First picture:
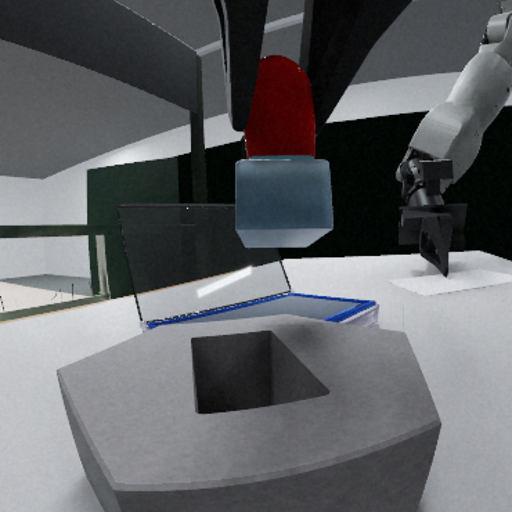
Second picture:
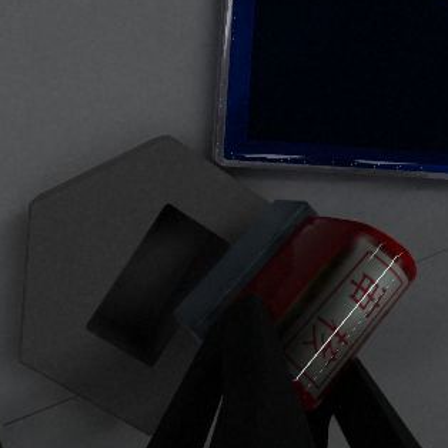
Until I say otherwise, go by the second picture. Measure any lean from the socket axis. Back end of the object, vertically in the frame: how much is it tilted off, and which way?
3.4°, up

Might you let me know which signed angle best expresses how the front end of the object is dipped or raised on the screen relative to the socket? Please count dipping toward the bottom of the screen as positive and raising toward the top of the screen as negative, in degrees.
+3.4°

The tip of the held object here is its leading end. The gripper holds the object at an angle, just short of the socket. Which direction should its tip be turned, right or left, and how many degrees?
Right, 7.3 degrees

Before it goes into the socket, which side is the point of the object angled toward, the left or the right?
It's angled toward the left.

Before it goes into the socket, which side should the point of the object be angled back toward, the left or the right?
It should be angled back toward the right.

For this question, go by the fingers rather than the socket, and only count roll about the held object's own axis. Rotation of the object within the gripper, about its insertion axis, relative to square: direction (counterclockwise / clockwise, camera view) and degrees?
clockwise, 13.2°

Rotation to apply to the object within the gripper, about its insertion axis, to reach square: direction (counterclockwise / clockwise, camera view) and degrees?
counterclockwise, 13.2°

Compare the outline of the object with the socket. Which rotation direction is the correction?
Counterclockwise

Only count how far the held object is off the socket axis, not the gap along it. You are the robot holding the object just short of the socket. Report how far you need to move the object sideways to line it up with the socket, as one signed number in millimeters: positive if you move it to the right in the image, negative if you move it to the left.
-23 mm

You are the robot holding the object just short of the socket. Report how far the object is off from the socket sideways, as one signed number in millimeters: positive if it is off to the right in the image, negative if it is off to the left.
+23 mm

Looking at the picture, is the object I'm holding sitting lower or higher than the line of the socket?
higher
